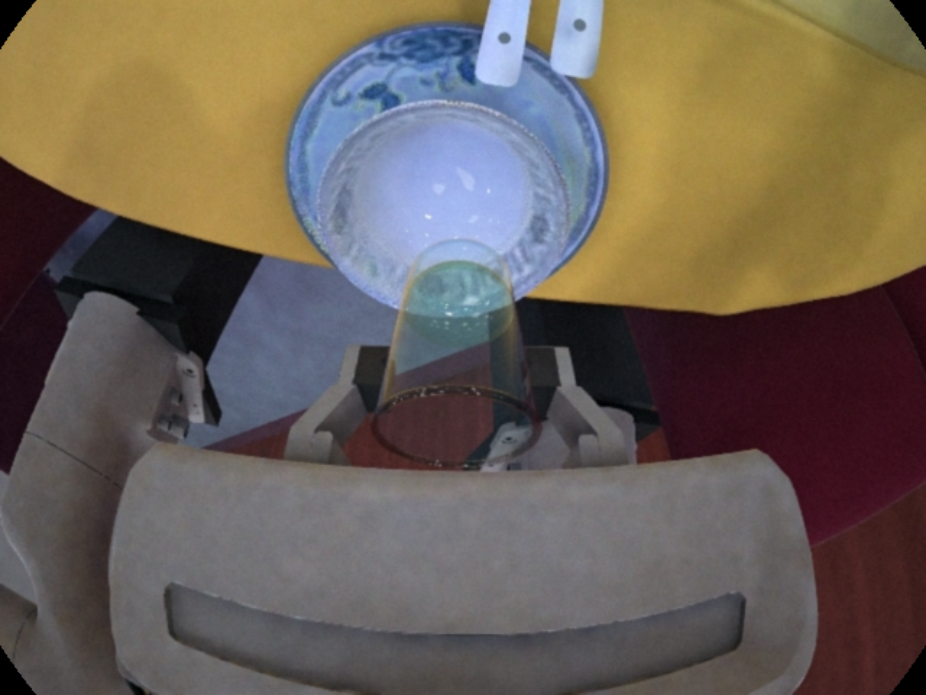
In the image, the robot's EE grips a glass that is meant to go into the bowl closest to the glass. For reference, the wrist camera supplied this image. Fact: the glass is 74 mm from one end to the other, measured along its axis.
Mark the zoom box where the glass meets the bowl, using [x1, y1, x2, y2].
[220, 0, 720, 500]
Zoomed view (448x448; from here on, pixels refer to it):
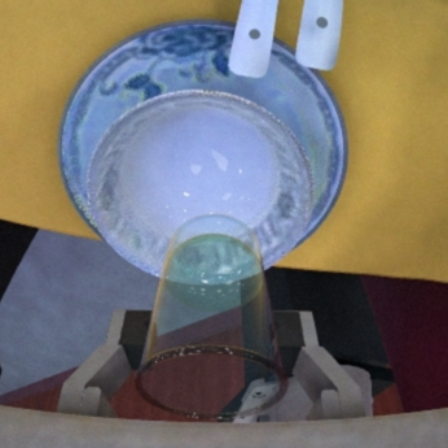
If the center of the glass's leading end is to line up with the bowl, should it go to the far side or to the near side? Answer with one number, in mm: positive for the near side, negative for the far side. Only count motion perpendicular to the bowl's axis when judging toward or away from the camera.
11
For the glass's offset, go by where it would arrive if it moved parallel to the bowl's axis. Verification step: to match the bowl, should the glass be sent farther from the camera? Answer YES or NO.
NO
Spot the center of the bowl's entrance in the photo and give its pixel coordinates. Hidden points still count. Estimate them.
[199, 205]
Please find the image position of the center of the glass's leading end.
[214, 247]
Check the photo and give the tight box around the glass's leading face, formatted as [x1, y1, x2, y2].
[172, 212, 257, 277]
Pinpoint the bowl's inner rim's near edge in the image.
[203, 95]
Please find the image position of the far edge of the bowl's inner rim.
[197, 282]
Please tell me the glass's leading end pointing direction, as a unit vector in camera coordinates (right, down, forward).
[0.01, -0.77, 0.64]
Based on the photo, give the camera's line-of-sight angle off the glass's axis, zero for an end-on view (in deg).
40 degrees
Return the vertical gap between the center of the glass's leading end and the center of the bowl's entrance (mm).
19 mm
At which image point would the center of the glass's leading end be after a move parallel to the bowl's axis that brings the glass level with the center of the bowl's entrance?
[214, 223]
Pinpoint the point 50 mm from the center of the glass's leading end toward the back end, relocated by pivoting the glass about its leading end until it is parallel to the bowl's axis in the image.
[213, 335]
